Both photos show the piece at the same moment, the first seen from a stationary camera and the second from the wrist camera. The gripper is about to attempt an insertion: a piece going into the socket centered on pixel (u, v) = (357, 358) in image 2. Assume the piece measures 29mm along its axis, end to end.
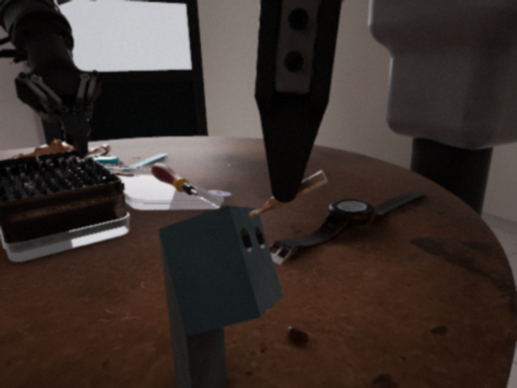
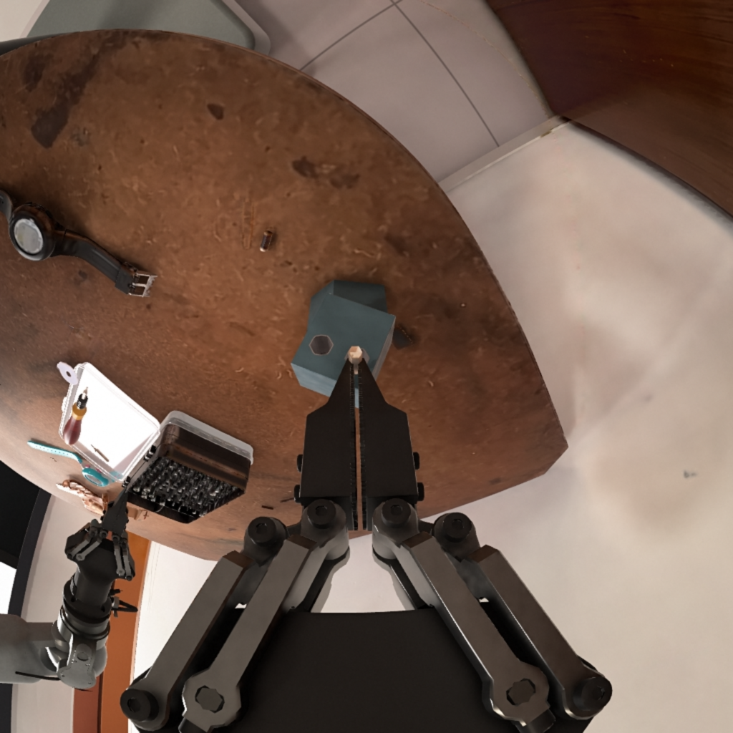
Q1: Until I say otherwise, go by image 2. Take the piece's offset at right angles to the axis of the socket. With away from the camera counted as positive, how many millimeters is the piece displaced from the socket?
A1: -8 mm

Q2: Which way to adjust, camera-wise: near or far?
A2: Far.

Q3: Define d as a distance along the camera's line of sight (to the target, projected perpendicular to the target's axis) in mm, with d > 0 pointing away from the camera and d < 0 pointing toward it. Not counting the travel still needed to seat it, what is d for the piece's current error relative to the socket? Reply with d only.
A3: -8

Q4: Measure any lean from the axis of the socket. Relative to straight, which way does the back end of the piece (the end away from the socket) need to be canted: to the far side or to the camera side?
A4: Far side

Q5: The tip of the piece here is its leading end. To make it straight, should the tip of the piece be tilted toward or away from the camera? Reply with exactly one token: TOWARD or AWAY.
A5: TOWARD
